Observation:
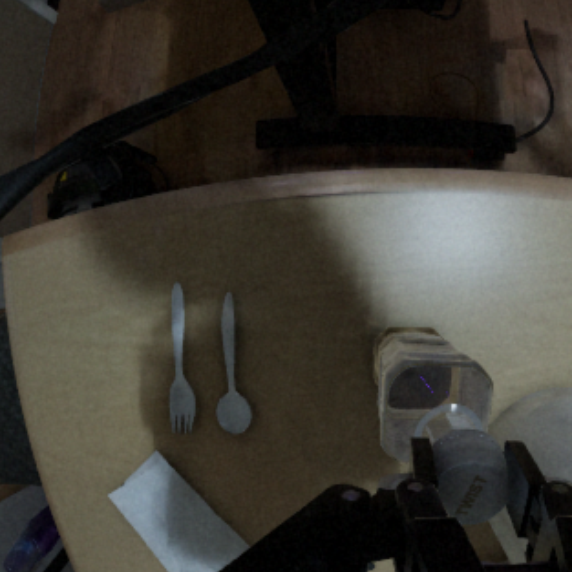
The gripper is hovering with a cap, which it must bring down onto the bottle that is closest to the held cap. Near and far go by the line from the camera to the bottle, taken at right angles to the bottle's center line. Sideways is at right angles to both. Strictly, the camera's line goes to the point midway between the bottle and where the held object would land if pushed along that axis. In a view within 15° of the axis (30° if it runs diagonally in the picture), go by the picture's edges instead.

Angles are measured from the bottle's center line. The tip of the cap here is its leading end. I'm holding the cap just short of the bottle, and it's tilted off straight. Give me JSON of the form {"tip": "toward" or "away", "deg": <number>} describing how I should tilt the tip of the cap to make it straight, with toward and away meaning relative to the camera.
{"tip": "away", "deg": 6}

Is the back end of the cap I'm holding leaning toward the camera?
No.

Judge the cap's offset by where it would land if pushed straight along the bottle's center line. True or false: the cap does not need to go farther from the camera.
True

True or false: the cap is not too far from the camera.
False

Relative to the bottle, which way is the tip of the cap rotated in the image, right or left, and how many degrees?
Right, 9 degrees
